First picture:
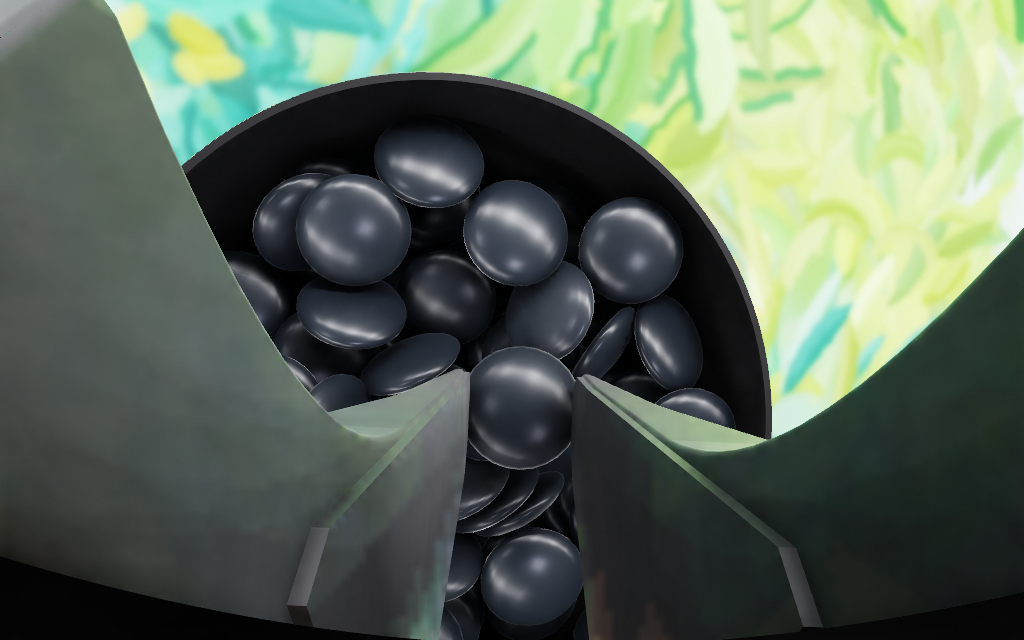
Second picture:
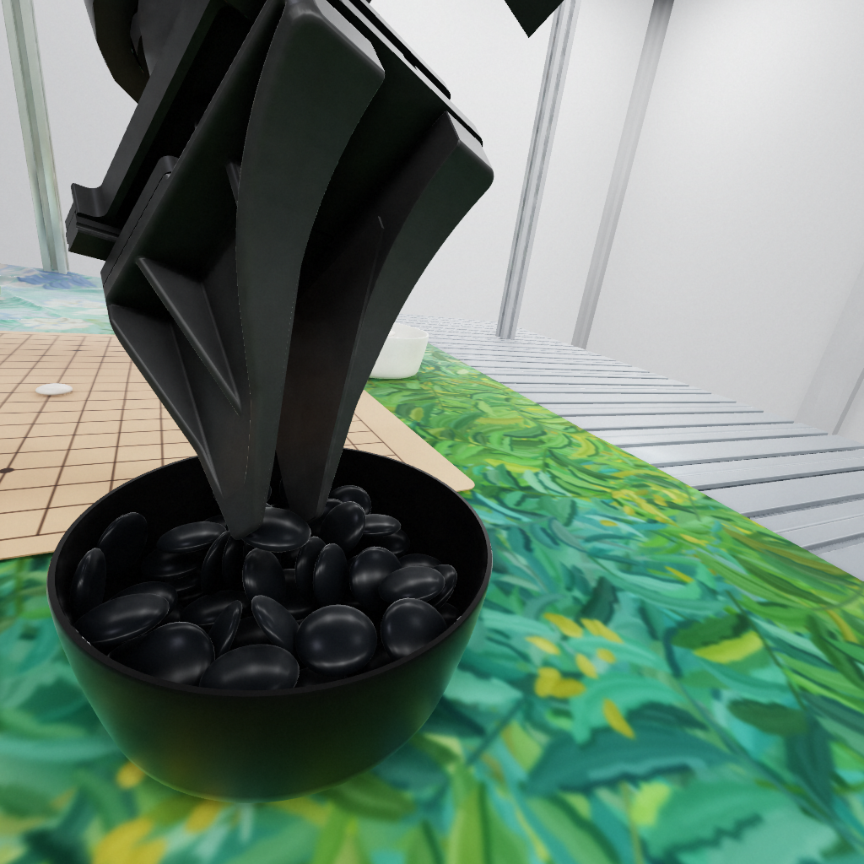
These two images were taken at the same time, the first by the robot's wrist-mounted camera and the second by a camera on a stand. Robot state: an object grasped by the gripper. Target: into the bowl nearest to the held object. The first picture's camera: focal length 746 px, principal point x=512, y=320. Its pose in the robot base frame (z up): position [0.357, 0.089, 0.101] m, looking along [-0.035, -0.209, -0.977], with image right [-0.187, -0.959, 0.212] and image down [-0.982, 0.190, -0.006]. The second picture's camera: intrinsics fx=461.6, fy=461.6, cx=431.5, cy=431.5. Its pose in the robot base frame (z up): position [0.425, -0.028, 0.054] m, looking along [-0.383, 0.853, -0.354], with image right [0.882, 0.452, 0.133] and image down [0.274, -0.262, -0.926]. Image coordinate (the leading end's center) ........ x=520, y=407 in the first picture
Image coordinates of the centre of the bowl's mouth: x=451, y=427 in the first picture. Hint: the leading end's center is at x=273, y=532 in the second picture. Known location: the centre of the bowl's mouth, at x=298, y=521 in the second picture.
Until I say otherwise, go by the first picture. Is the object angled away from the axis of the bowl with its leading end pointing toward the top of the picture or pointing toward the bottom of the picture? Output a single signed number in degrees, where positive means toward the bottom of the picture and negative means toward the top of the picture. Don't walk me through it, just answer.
6
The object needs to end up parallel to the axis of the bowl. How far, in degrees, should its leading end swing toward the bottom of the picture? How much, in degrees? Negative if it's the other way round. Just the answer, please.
-6
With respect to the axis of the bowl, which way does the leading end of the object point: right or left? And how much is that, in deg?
9° right
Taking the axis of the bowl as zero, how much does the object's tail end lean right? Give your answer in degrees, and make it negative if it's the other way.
-9
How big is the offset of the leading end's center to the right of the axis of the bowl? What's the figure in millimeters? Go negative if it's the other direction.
12.2
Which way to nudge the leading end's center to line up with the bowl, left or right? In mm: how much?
12.2 mm left
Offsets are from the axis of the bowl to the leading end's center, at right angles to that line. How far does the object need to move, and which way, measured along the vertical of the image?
3.7 mm toward the bottom
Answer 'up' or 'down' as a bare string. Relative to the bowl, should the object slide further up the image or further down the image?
down
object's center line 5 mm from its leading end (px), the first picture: x=522, y=407
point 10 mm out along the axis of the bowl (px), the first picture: x=458, y=435
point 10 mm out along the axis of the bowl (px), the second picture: x=299, y=495
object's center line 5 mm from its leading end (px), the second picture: x=276, y=518
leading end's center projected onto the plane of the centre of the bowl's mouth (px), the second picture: x=273, y=540
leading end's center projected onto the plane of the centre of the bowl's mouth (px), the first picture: x=516, y=405
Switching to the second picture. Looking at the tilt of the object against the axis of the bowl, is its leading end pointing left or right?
left
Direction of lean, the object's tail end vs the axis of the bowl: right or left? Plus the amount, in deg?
10° right
